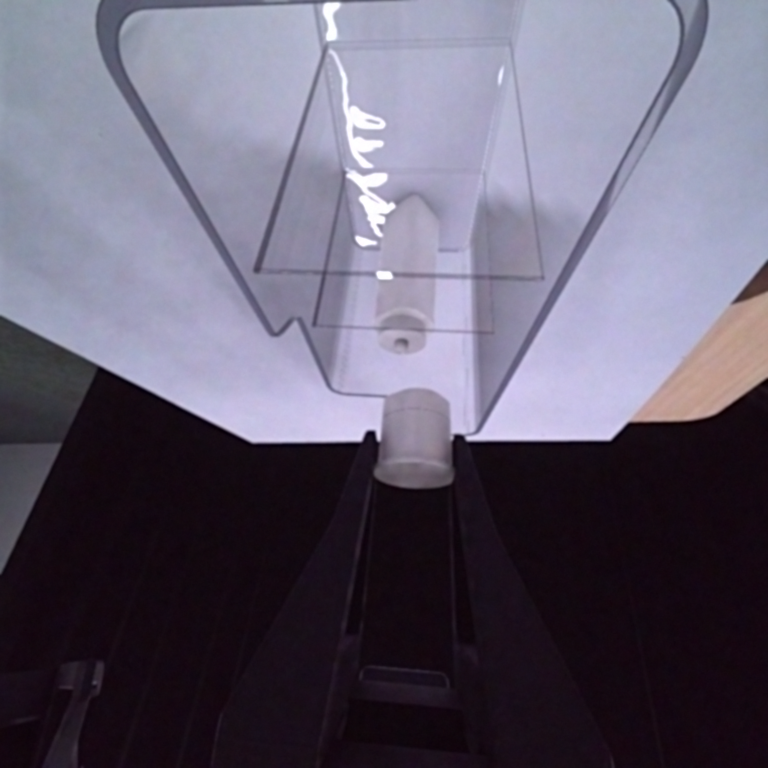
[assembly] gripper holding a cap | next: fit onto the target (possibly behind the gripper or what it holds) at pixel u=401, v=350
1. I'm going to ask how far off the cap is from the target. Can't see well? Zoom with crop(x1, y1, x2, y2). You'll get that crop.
crop(320, 310, 520, 510)
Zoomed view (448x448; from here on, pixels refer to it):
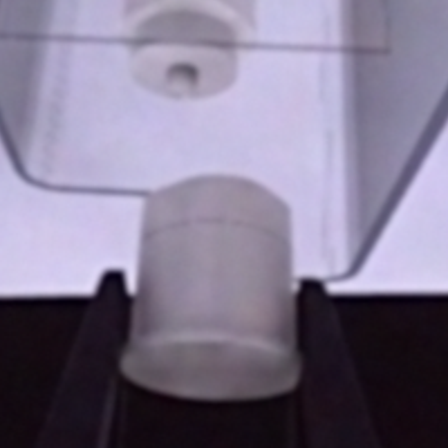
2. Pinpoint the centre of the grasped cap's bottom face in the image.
x=216, y=213
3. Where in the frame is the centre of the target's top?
x=181, y=90
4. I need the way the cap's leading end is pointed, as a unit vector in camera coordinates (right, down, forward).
[0.07, -0.85, 0.53]
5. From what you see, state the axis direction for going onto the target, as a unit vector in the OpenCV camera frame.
[0.08, -0.90, 0.43]
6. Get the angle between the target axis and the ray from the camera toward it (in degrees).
59.2 deg
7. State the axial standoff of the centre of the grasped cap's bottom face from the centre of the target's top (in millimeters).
21.6 mm
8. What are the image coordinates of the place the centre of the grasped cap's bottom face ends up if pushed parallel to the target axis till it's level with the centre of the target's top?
x=221, y=97
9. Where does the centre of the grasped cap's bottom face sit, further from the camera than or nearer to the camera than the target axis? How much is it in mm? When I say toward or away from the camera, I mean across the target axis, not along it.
Further, 1.6 mm
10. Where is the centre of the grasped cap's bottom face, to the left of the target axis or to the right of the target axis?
Right
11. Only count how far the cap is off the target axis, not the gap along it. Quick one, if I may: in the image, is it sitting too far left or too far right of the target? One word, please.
right
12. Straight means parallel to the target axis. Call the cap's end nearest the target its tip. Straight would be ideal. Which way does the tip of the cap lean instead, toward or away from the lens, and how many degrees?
Away from the lens, 6.3°
